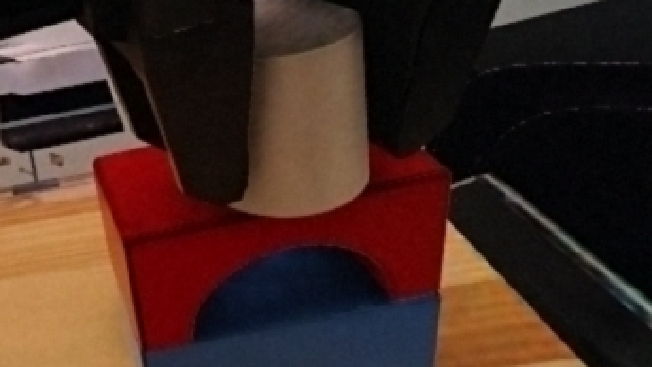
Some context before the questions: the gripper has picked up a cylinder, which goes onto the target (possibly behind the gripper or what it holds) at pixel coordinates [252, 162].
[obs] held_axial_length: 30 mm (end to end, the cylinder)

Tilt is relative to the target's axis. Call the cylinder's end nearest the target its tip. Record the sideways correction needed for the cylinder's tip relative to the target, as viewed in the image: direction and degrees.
Left, 3°
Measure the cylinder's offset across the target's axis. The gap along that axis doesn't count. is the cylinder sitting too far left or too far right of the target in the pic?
too far right
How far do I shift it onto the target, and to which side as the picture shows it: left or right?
4.8 mm to the left
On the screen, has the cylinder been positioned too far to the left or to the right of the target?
It has been positioned too far to the right.
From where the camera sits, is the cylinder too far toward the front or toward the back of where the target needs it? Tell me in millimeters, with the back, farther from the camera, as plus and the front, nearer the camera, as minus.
-9.0 mm
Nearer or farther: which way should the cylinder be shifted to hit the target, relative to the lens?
Farther
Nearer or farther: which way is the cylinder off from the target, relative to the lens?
Nearer
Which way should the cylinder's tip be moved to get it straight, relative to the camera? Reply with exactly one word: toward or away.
away
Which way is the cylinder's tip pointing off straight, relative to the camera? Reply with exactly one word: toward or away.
toward
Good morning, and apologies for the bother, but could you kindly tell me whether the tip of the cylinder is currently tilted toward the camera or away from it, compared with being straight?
Toward
